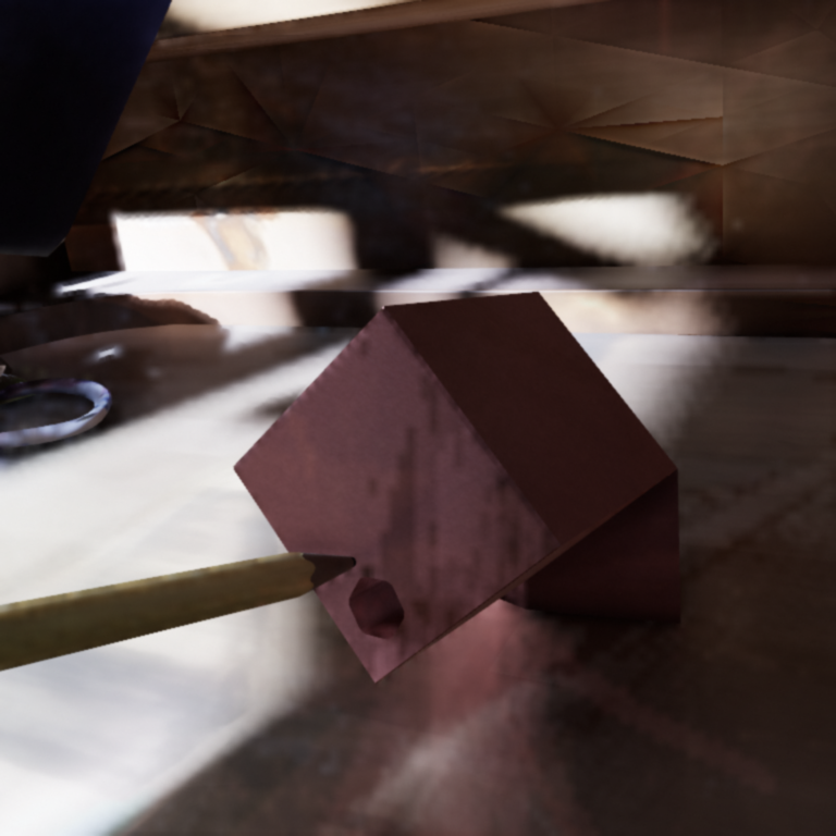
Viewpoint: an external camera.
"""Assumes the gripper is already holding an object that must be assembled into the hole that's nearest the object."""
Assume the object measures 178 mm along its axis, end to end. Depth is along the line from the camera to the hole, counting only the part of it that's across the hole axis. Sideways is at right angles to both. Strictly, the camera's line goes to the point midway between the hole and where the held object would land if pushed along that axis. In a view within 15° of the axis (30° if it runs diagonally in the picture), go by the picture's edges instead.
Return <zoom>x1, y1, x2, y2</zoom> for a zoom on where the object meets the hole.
<zoom>180, 450, 420, 690</zoom>
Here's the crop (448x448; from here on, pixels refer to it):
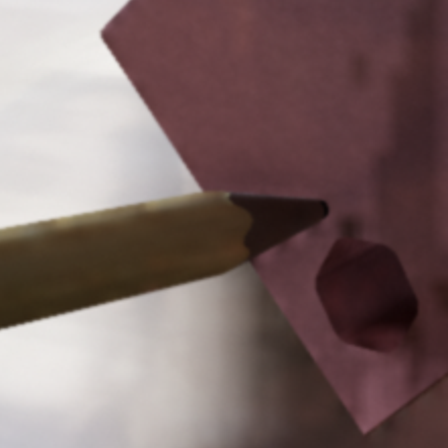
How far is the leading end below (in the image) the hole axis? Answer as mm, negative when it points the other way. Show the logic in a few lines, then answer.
Leading end at [323, 208], hole at [365, 295]
Gap along the axis ≈ 1.6 mm
Pushed straight in, it lands at [333, 204]
Its miss has a component of 95.4 px toward the top of the picture
Scale that way ≈ 10.44 px/mm
Offset = 95.4 / 10.44 = 9.1 mm
=> -9.1
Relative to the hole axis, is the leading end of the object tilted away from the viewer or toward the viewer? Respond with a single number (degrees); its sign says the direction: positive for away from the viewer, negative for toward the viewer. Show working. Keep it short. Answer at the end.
Leading end at [323, 208]
30 mm back along its center line: [109, 255]
If it were straight, that would be at [111, 310]
The difference has a component of 19.7 px toward the viewer
At about 8.71 px/mm, that's 19.7 / 8.71 = 2.3 mm
Its tail end leans asin(2.3 / 30) = 4° that way, so its leading end points away from the viewer
=> +4
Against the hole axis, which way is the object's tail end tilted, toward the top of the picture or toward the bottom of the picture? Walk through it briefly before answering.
Leading end at [323, 208]
30 mm back along its center line: [109, 255]
If it were straight, that would be at [111, 310]
The difference has a component of 49.3 px toward the top of the picture
At about 12.28 px/mm, that's 49.3 / 12.28 = 4.0 mm
Its tail end leans asin(4.0 / 30) = 8° that way, so its leading end points toward the bottom of the picture
=> up
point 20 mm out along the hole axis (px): [237, 368]
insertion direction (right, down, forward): [0.52, -0.15, 0.84]
